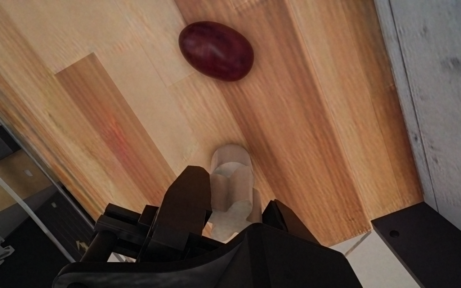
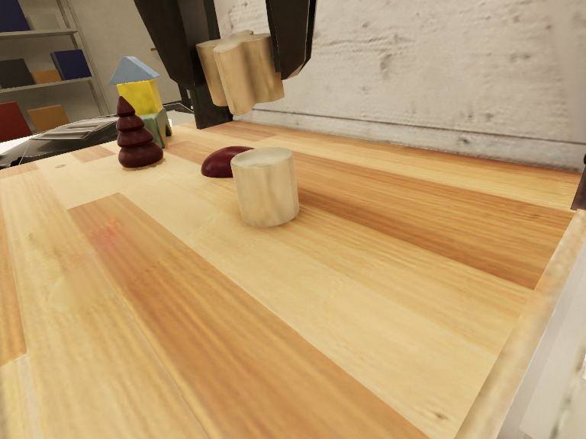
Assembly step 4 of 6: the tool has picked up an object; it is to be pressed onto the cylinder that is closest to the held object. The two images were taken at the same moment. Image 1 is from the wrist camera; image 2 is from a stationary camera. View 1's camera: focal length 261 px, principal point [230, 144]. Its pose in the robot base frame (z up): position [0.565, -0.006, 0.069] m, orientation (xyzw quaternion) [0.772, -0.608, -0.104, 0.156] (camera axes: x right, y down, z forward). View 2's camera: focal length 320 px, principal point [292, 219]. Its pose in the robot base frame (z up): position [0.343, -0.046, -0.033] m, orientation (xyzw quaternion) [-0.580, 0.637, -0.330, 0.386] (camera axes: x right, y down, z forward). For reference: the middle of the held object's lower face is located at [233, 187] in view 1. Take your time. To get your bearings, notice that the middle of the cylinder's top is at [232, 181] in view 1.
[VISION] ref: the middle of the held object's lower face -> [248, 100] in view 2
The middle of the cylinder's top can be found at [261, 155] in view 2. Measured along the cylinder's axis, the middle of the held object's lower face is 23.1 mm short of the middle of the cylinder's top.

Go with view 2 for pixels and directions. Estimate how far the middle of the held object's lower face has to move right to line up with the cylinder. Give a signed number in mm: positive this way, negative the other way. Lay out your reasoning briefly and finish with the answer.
Leading end at [248, 100], cylinder at [261, 155]
Gap along the axis ≈ 23.1 mm
Pushed straight on, it lands at [256, 150]
Its miss has a component of 3.7 px left
Scale that way ≈ 2.13 px/mm
Offset = 3.7 / 2.13 = 1.7 mm
=> 1.7
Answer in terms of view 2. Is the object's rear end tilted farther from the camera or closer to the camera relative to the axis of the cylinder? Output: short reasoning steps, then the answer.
If it were straight, the object would be seen about 82° from end-on
It's seen about 71° from end-on
Its rear end leans 82 - 71 = 11° closer to the camera, so its leading end points farther from the camera
=> Closer
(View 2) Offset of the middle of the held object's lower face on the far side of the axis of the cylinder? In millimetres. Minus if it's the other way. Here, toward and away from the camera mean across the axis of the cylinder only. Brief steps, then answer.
View 2: leading end at [248, 100], cylinder at [261, 155]
View 1: leading end at [233, 187], cylinder at [232, 181]
Let g be the gap along the axis, d the offset away from view 2's camera, and s the offset to the right in view 2
s ≈ -1.7 mm
In view 2 it looks 25.0 mm out along the axis: 0.96 g + 0.29 d = 25.0
In view 1 it looks 2.9 mm out along the axis: 0.5 g - 0.85 d + 0.17 s = 2.9
Solving: g = 23.1 mm, d = 9.8 mm
=> 9.8
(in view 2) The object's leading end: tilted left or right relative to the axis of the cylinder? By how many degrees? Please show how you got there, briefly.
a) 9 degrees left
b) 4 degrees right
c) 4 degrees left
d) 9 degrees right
Leading end at [248, 100]
20 mm back along its center line: [237, 51]
If it were straight, that would be at [240, 50]
The difference has a component of 3.2 px left
At about 2.43 px/mm, that's 3.2 / 2.43 = 1.3 mm
Its rear end leans asin(1.3 / 20) = 4° that way, so its leading end points right
=> b
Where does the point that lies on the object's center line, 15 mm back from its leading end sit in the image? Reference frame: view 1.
[231, 207]
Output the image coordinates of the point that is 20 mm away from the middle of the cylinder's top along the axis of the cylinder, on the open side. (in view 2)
[254, 110]
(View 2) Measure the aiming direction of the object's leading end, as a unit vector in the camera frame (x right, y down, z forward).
[0.14, 0.75, 0.65]
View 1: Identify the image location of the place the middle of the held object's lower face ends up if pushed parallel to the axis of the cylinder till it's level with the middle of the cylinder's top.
[231, 167]
